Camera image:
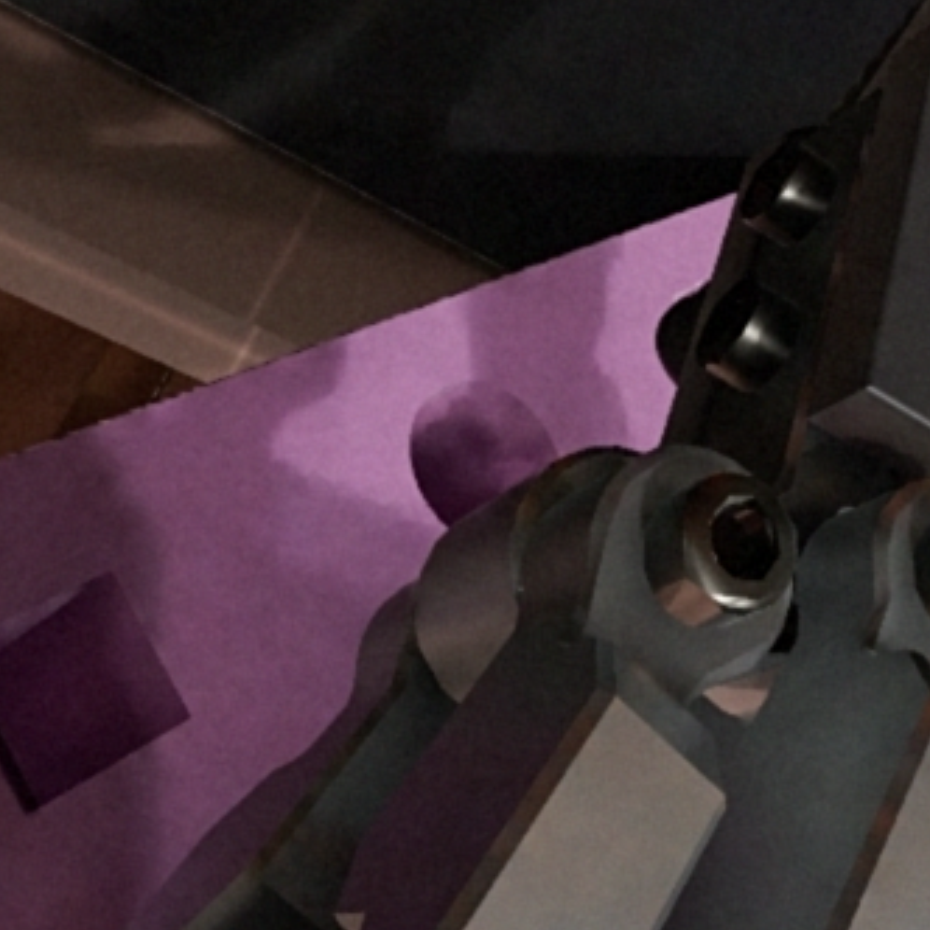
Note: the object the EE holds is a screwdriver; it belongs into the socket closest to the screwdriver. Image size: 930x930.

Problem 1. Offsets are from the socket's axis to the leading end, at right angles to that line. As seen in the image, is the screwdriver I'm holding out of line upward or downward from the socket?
downward
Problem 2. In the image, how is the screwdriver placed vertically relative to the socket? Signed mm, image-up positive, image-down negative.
-3.9 mm
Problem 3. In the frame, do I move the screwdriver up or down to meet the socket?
up
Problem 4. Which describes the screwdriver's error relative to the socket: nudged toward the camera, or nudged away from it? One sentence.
It's nudged away from the camera.
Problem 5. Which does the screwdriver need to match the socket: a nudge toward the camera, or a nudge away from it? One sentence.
It needs a nudge toward the camera.
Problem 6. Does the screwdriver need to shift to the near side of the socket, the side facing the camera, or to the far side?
near
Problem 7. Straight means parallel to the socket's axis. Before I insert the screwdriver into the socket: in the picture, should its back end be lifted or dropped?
Dropped
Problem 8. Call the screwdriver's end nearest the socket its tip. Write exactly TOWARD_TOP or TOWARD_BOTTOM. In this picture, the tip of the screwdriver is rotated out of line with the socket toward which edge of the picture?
TOWARD_BOTTOM
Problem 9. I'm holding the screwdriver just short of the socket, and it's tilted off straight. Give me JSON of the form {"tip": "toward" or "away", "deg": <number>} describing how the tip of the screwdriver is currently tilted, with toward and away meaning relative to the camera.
{"tip": "toward", "deg": 12.0}
